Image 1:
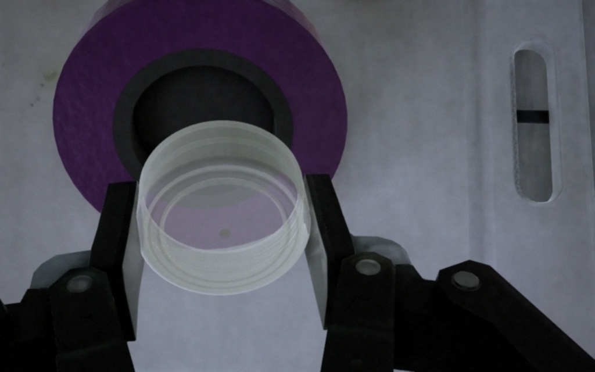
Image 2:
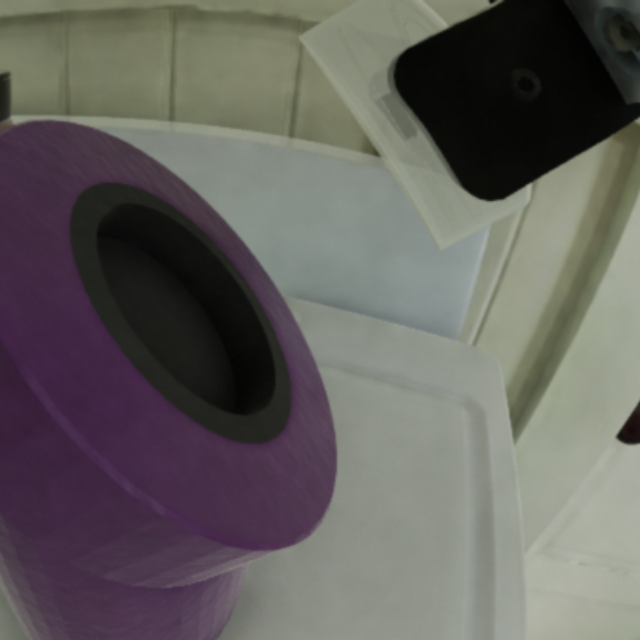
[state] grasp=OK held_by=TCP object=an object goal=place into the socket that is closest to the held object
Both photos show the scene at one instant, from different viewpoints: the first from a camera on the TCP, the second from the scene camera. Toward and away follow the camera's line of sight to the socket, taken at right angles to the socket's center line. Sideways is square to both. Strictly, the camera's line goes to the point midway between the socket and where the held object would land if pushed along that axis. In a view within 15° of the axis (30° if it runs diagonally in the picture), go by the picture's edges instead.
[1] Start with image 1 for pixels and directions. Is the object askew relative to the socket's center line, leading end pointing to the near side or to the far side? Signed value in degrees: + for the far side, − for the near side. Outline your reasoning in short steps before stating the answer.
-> If it were straight, the object would be seen about 32° from end-on
It's seen about 35° from end-on
Its rear end leans 35 - 32 = 3° to the far side, so its leading end points to the near side
=> -3
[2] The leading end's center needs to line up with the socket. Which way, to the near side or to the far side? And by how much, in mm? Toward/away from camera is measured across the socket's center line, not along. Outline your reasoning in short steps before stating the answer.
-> Image 1: leading end at (222, 191), socket at (204, 134)
Image 2: leading end at (373, 141), socket at (196, 301)
Let g be the gap along the axis, d the offset away from image 1's camera, and s the offset to the right in image 1
s ≈ 5.2 mm
In image 1 it looks 15.2 mm out along the axis: 0.46 g + 0.89 d - 0.02 s = 15.2
In image 2 it looks 41.0 mm out along the axis: 0.91 g + 0.04 d + 0.42 s = 41.0
Solving: g = 42.9 mm, d = -5.0 mm
=> Far side, 5.0 mm
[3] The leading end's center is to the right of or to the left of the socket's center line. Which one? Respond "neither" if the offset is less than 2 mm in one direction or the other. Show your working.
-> Leading end at (222, 191), socket at (204, 134)
Gap along the axis ≈ 43.0 mm
Pushed straight in, it lands at (220, 121)
Its miss has a component of 16.1 px right
Scale that way ≈ 3.09 px/mm
Offset = 16.1 / 3.09 = 5.2 mm
=> Right
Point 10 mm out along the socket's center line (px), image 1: (204, 148)
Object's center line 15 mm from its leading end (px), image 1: (224, 225)
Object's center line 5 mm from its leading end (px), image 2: (398, 127)
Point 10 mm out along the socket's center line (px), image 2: (237, 271)
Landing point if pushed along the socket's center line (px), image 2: (188, 274)
